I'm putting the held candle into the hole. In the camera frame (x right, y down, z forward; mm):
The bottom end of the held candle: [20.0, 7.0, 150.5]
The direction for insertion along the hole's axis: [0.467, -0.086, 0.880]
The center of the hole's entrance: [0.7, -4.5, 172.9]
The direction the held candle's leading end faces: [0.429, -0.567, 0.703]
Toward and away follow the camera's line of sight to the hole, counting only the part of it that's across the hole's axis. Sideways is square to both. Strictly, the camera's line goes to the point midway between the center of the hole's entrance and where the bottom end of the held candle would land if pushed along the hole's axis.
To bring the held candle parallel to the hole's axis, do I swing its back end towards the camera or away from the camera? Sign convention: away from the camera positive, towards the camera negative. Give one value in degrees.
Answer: -10
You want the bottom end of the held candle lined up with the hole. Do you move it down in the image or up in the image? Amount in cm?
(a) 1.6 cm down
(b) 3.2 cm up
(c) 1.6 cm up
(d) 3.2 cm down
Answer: c
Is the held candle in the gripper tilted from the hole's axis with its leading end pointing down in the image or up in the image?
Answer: up
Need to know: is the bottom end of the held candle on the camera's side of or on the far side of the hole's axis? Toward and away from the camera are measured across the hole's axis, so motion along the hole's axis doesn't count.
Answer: camera's side
